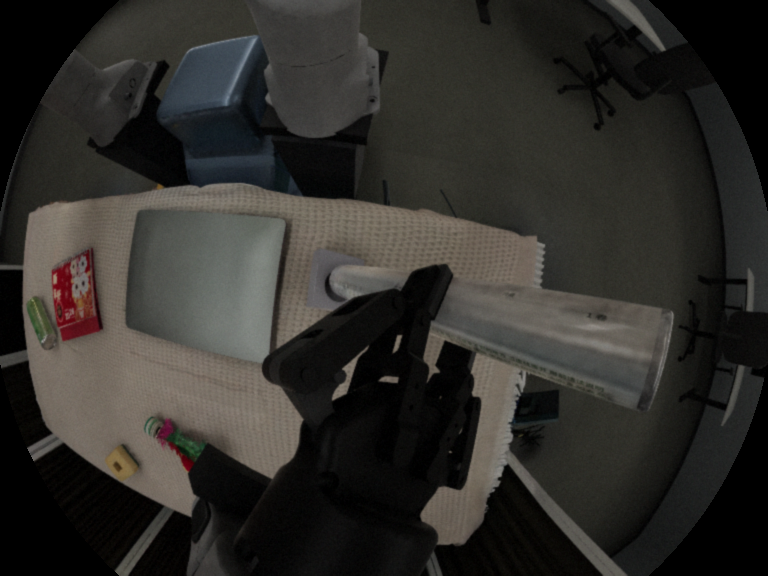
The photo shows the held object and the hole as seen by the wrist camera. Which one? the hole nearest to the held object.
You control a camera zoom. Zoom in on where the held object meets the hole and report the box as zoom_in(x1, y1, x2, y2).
zoom_in(310, 240, 410, 340)
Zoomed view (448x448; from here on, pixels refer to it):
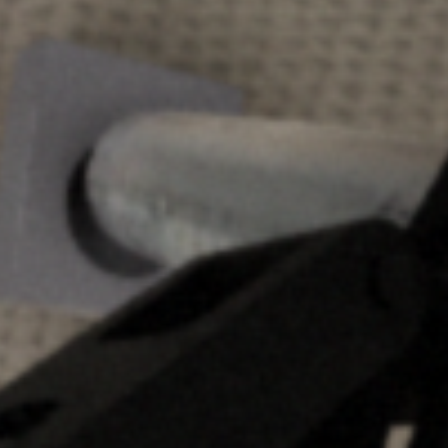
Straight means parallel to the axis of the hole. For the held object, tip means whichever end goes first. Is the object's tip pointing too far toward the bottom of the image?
No
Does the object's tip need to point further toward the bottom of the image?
Yes
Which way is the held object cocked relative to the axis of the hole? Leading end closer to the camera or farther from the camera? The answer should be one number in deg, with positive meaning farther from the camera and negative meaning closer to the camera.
+9.6
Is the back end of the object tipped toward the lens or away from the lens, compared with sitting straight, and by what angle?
Toward the lens, 9.6°
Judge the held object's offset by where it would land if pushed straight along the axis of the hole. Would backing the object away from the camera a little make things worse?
Yes
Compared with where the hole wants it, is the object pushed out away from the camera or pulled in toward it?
Pushed out
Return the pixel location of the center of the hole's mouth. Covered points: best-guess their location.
(131, 207)
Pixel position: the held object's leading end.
(151, 180)
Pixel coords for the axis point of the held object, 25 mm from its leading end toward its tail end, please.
(186, 189)
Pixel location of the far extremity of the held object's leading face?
(213, 165)
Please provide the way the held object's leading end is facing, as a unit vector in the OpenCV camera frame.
[-0.49, -0.12, 0.87]
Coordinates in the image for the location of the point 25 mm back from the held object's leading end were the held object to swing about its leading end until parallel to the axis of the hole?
(196, 166)
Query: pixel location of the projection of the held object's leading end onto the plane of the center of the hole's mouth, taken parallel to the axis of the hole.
(136, 184)
